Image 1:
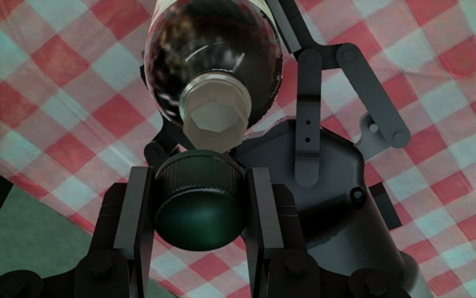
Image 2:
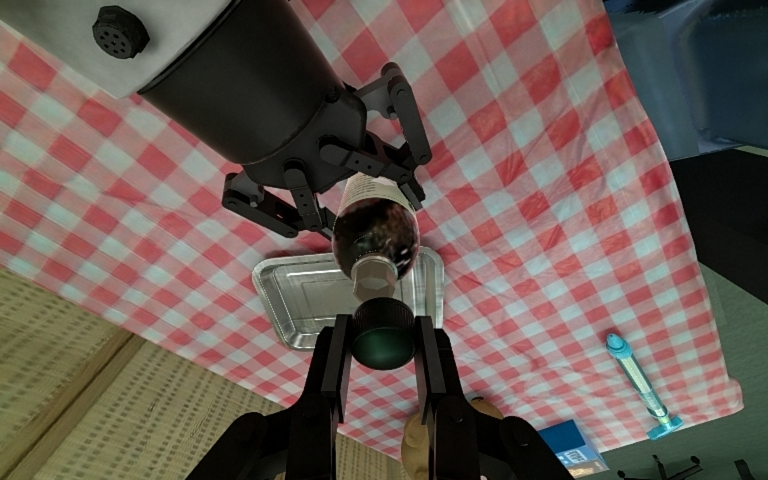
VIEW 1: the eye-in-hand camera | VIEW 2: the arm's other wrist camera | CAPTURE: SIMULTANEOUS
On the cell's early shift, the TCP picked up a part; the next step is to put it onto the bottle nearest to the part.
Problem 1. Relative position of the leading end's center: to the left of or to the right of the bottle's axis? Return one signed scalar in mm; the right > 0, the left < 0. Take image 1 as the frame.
-5.4
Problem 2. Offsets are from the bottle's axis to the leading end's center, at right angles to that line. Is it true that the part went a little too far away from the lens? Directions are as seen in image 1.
Yes
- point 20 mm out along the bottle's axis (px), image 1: [216, 158]
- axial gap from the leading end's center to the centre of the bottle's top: 26.5 mm
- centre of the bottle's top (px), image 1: [215, 127]
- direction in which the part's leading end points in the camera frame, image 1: [-0.06, -0.61, 0.79]
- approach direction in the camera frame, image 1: [-0.05, -0.56, 0.82]
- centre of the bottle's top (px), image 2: [374, 291]
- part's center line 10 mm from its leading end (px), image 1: [199, 205]
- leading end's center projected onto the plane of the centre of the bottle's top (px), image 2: [383, 283]
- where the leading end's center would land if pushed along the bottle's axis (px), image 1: [201, 140]
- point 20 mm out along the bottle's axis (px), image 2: [373, 318]
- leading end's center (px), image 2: [383, 320]
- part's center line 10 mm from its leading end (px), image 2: [383, 336]
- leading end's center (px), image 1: [199, 184]
